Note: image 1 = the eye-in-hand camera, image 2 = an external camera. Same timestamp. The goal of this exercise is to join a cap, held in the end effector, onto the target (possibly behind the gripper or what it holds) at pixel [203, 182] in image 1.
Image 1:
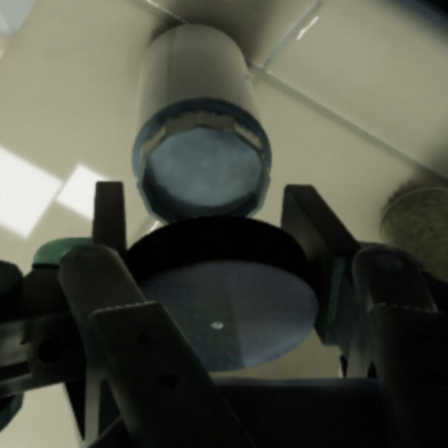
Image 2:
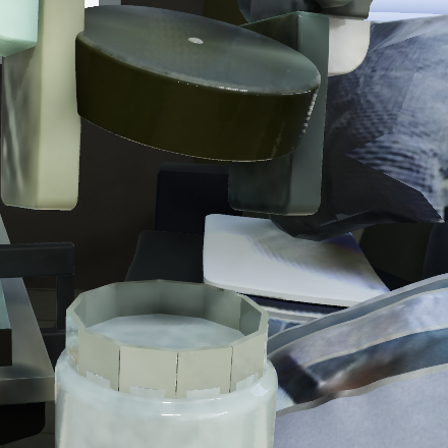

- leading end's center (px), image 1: [211, 275]
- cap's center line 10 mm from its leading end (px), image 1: [216, 314]
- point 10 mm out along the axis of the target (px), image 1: [205, 202]
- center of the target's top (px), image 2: [168, 311]
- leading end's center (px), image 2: [178, 108]
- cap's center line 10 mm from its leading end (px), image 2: [192, 54]
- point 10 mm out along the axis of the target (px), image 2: [170, 261]
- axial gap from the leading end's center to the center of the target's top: 38 mm
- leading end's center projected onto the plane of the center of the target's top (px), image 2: [170, 313]
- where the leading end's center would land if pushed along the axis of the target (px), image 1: [202, 185]

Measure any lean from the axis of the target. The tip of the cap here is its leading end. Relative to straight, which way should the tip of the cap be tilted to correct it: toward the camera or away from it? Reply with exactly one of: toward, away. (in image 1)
away

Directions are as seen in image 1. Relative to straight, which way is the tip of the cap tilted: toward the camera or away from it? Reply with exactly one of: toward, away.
toward

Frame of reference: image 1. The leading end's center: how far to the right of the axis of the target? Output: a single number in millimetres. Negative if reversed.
0

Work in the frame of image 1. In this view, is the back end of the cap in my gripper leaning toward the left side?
No

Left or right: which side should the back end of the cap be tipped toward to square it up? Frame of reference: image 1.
Left

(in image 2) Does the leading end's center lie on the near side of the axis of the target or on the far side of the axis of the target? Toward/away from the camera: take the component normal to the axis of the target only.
near side

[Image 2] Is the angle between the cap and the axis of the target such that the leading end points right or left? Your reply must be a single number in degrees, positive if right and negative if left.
-11

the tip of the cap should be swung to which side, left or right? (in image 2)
right
